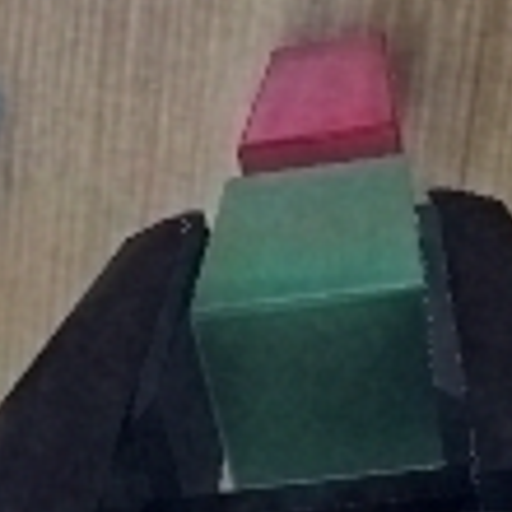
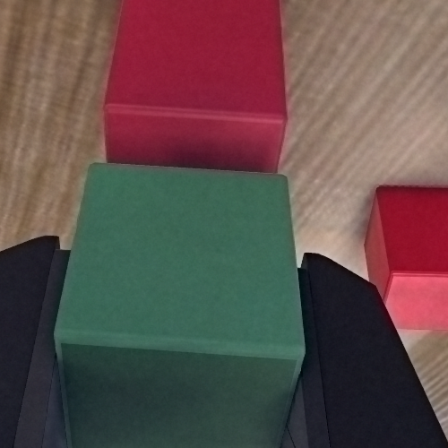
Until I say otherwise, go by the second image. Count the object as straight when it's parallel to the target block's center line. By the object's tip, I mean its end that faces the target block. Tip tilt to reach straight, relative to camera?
6° toward the camera.
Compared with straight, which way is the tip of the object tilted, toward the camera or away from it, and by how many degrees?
Away from the camera, 6°
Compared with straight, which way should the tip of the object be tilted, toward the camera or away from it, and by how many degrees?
Toward the camera, 6°
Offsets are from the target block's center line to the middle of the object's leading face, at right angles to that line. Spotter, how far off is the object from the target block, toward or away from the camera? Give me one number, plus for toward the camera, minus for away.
-0.9 mm
